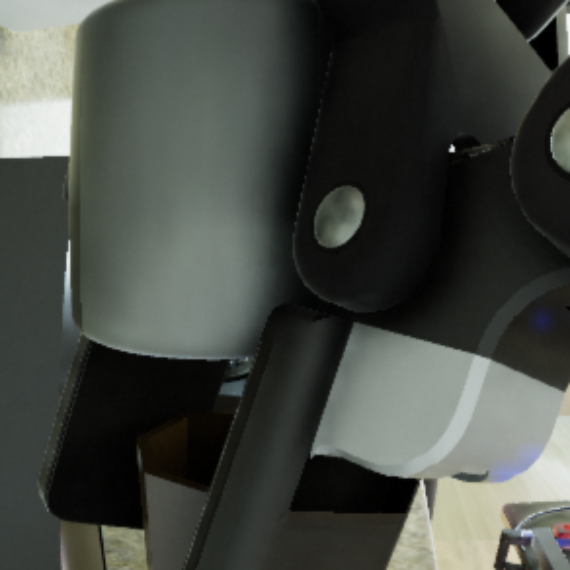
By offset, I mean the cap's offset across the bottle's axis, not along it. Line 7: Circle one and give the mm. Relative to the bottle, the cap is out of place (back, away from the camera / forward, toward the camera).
Forward, toward the camera, 3.6 mm

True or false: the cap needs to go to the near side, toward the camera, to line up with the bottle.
False

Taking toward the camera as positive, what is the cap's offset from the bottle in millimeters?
3.6 mm

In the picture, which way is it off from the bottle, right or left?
left

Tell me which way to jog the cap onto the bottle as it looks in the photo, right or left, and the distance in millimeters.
Right, 2.5 millimeters

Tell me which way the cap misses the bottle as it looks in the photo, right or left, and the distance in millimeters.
Left, 2.5 millimeters
